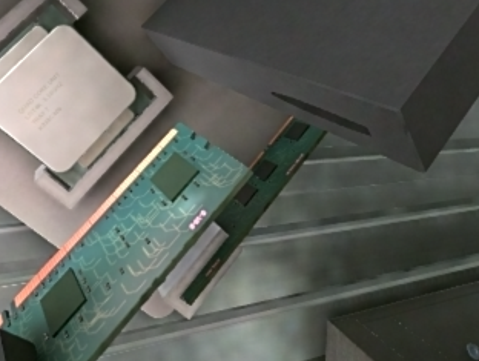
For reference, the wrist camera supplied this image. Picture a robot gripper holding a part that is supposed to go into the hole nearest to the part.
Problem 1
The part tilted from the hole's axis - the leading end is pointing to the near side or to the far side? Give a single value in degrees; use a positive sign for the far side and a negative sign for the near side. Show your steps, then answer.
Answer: If it were straight, the part would be seen about 83° from end-on
It's seen about 83° from end-on
Its back end leans 83 - 83 = 0°
=> 0
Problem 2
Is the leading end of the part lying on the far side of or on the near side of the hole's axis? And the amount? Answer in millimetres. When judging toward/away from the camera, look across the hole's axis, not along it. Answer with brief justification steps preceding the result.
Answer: Leading end at x=211, y=144, hole at x=314, y=110
Gap along the axis ≈ 24.2 mm
Pushed straight in, it lands at x=273, y=73
Its miss has a component of 3.4 px to the near side
Scale that way ≈ 1.36 px/mm
Offset = 3.4 / 1.36 = 2.5 mm
=> near side, 2.5 mm
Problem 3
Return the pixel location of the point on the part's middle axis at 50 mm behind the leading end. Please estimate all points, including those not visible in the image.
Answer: x=59, y=315
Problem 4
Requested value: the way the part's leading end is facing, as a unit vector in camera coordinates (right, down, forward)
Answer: [0.67, -0.71, 0.22]
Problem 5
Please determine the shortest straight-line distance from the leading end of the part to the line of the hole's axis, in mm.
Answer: 14.3 mm
